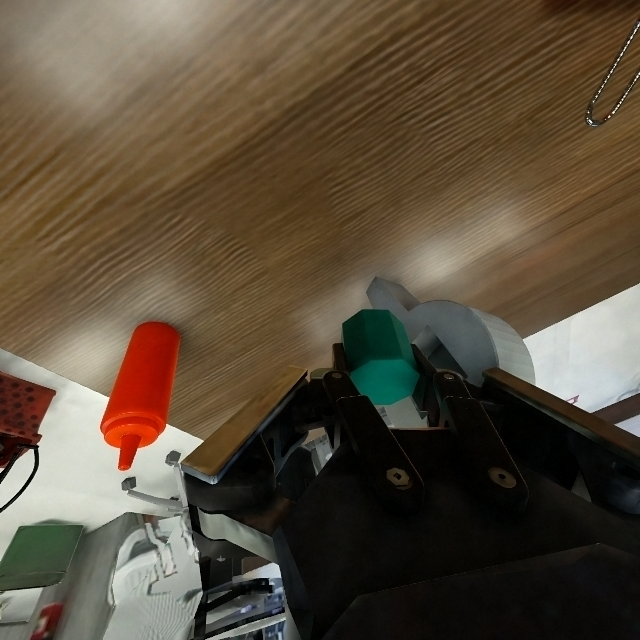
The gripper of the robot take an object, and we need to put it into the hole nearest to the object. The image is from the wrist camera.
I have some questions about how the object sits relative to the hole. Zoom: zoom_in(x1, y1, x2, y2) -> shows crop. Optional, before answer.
zoom_in(350, 260, 550, 460)
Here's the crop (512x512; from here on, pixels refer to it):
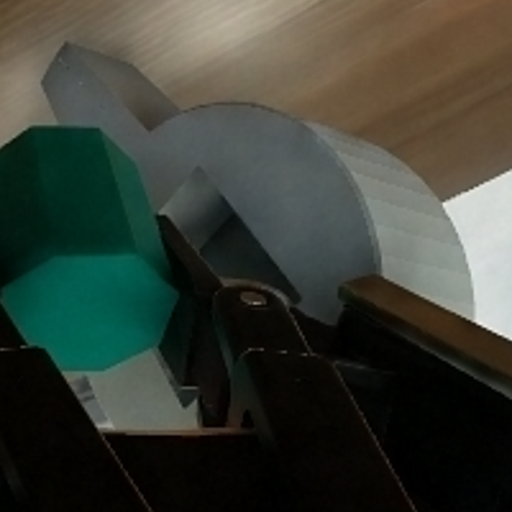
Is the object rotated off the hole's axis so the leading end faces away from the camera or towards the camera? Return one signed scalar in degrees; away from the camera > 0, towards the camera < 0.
8
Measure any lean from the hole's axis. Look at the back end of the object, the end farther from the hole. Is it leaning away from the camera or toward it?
Toward it
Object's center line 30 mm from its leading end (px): (34, 219)
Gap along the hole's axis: 19.7 mm
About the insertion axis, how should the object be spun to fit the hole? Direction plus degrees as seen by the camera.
CCW 7°
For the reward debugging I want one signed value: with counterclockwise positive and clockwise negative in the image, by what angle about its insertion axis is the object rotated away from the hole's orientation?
-7°
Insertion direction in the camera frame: [0.89, 0.21, 0.41]
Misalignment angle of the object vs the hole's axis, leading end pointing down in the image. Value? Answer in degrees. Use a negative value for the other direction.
22
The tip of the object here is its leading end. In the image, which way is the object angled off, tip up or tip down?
Tip down
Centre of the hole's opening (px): (191, 282)
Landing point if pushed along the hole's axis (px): (176, 296)
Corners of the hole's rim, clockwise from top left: (198, 164), (303, 298), (183, 410), (110, 271)
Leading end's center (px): (114, 285)
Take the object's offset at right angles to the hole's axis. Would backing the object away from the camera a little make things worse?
Yes
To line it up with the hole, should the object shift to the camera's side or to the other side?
the camera's side
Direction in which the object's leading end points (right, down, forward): [0.70, 0.56, 0.45]
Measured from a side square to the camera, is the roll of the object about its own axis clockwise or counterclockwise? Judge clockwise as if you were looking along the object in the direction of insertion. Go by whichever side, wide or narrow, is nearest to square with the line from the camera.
Clockwise
